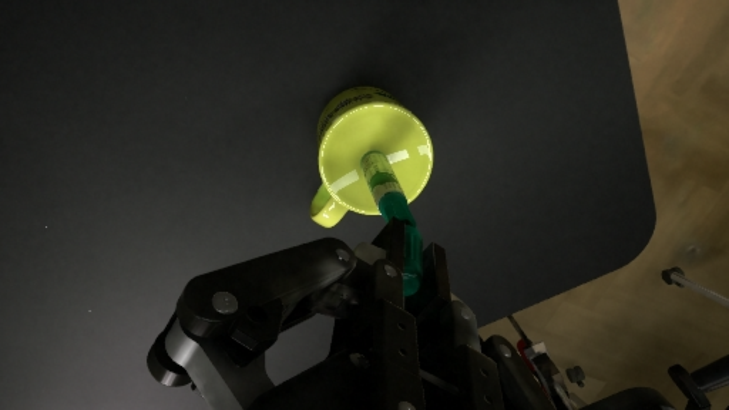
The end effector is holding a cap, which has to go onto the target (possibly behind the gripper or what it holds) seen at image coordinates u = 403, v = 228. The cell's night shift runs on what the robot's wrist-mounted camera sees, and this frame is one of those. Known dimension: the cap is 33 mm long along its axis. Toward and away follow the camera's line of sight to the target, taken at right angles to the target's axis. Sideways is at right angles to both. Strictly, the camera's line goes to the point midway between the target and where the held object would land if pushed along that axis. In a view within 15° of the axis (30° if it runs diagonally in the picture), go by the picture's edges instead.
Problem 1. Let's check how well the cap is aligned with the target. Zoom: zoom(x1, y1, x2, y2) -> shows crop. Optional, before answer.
zoom(330, 170, 480, 320)
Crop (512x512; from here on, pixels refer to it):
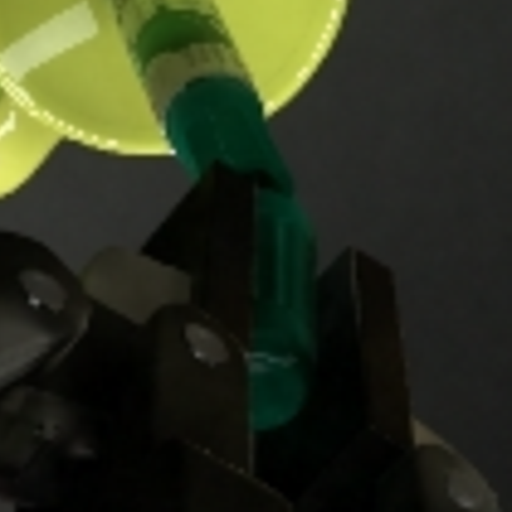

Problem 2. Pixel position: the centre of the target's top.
(251, 201)

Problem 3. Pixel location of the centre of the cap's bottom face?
(251, 240)

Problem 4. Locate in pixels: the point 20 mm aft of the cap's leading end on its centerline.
(252, 326)

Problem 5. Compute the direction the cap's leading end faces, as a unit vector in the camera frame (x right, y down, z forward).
[0.08, -0.46, 0.89]

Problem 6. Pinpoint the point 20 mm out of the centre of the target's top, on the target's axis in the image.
(280, 266)

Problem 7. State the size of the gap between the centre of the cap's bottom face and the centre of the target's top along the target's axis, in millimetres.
4.9

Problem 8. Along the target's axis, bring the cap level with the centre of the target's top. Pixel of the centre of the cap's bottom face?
(245, 225)

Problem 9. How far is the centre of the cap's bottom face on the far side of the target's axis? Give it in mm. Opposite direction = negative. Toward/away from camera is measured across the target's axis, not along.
3.1

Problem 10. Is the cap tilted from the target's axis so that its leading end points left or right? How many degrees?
11.9 deg right

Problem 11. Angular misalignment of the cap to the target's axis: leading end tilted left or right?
Right

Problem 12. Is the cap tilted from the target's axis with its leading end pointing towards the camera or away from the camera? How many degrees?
1.7 deg towards
